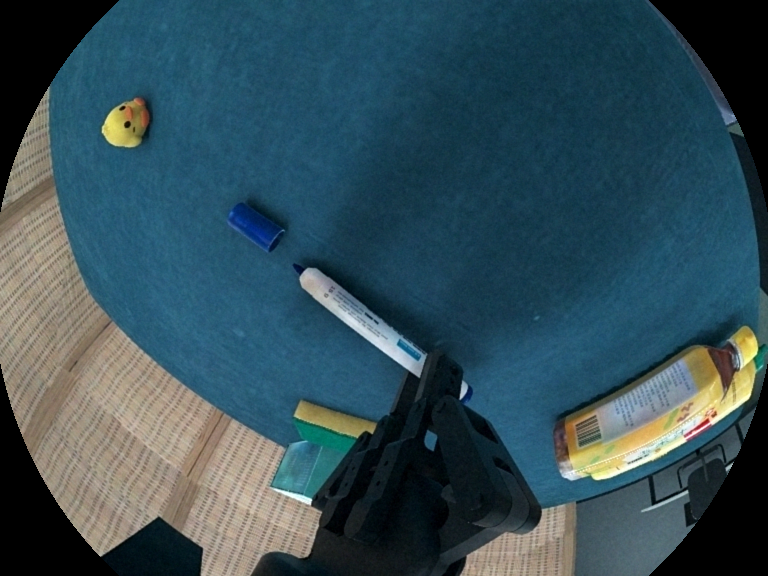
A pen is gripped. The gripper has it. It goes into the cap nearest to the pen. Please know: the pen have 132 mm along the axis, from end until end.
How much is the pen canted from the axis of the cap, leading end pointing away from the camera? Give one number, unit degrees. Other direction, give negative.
+5
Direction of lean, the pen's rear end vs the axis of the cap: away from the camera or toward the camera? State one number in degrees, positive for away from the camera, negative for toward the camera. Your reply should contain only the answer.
-5
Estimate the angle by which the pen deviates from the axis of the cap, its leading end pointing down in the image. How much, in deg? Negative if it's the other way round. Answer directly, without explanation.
-5
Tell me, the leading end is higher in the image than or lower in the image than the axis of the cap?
lower
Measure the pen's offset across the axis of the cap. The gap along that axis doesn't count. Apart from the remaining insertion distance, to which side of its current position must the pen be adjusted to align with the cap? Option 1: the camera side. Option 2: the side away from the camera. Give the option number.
1
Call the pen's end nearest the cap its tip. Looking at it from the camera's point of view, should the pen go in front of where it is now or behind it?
front
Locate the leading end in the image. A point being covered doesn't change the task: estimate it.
(293, 264)
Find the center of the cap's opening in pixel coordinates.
(276, 241)
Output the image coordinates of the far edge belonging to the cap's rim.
(278, 243)
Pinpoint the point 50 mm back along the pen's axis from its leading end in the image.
(362, 320)
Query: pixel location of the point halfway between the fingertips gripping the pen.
(431, 375)
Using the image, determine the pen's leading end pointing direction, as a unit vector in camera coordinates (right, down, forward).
[-0.78, -0.62, -0.08]
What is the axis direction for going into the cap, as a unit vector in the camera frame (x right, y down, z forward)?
[-0.82, -0.55, -0.18]
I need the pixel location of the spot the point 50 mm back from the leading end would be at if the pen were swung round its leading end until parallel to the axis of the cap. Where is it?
(366, 312)
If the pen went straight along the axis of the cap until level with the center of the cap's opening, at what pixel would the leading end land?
(273, 251)
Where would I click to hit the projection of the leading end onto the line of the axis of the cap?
(296, 255)
